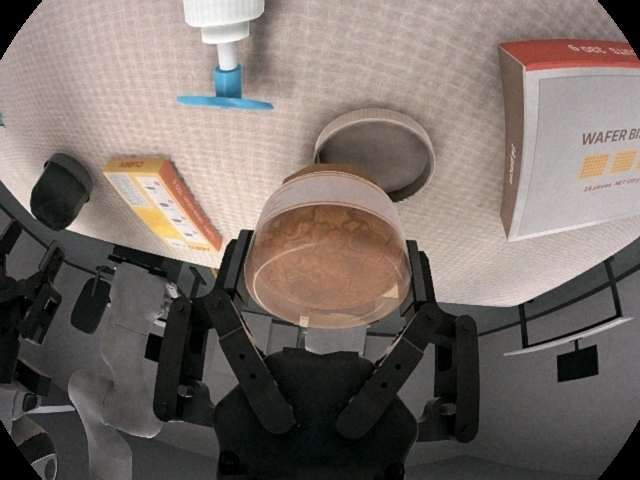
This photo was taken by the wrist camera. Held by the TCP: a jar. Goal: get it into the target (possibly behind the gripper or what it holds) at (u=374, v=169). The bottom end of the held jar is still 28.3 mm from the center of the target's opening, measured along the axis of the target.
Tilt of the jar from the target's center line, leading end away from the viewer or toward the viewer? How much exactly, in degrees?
15° away
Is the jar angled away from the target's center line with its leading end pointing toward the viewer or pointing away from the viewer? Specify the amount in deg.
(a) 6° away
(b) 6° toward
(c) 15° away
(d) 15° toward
c
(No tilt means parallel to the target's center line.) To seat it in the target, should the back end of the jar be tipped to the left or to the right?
left
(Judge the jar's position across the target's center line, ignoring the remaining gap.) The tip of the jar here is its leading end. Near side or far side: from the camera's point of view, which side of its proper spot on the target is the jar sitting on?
Far side
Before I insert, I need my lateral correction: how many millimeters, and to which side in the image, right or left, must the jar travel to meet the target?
28.1 mm, right
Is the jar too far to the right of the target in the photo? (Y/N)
N
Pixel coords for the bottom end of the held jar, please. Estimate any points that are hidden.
(330, 214)
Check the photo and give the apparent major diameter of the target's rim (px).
114
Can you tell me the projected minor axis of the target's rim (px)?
83
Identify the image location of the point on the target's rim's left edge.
(316, 167)
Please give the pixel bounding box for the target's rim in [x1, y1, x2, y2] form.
[317, 121, 431, 205]
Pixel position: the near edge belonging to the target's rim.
(379, 121)
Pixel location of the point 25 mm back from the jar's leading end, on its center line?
(328, 241)
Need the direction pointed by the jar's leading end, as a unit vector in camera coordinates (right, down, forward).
[0.06, -0.70, 0.71]
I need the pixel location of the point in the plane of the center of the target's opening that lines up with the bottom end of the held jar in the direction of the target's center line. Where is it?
(333, 182)
